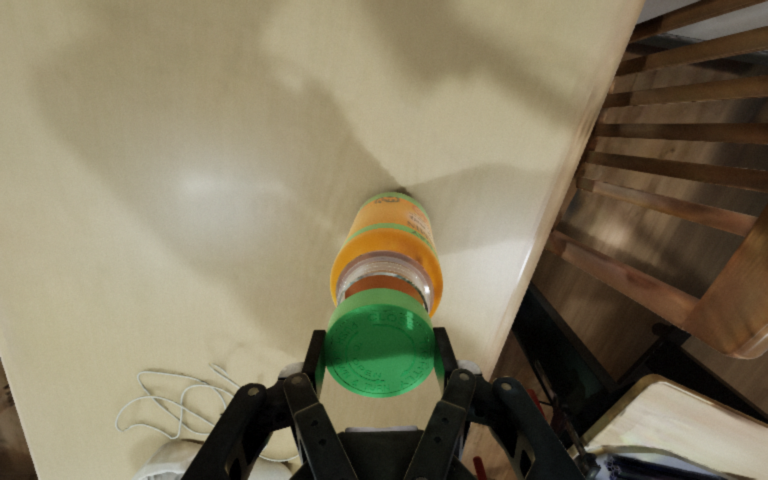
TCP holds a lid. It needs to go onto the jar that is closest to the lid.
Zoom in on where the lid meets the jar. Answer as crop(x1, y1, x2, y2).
crop(280, 220, 470, 410)
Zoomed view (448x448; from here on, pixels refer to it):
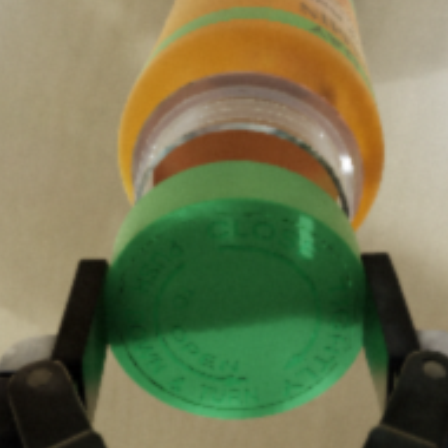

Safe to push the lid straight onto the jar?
No. Tilt the lid's back end 4° left, pivoting on its leading end. Shift the lid 11.9 mm toward the camera. Then slide it straight on.
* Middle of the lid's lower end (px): [236, 271]
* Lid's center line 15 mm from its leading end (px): [236, 307]
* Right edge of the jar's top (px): [349, 233]
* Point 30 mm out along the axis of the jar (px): [232, 289]
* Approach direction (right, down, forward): [0.06, -0.34, 0.94]
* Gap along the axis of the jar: 7.2 mm
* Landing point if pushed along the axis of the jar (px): [238, 255]
